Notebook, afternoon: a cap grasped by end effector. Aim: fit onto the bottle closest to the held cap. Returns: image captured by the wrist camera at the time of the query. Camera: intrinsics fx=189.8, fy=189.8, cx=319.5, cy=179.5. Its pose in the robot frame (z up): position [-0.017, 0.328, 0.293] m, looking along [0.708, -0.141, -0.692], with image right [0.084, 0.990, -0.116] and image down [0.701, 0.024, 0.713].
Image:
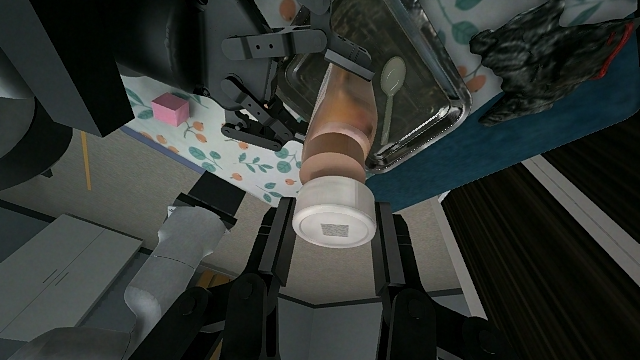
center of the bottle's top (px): [331, 179]
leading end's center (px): [335, 201]
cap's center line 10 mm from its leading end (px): [334, 217]
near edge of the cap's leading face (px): [338, 175]
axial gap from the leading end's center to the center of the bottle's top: 9.3 mm
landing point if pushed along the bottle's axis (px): [336, 188]
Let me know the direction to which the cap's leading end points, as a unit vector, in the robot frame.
[-0.04, -0.01, -1.00]
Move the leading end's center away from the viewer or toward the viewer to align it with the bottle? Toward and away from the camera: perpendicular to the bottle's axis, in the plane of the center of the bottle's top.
toward
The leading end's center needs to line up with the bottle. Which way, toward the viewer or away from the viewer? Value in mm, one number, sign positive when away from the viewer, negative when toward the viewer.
-7.5
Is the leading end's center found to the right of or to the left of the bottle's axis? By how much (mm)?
2.9 mm right
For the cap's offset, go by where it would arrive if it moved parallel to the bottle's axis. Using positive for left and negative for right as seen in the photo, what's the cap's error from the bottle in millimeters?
-2.9 mm
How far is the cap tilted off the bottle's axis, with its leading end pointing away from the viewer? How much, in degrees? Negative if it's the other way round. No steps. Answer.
-2
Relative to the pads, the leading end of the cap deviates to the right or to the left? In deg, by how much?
0°
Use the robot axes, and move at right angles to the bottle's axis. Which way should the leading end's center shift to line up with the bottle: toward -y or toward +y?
-y
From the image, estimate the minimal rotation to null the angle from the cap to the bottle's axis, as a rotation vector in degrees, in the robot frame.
[0, -2, 0]
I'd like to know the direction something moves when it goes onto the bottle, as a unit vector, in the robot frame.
[0.00, 0.00, -1.00]
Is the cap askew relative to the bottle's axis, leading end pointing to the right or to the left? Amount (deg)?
1° left
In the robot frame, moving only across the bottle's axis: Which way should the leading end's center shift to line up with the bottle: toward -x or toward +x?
-x
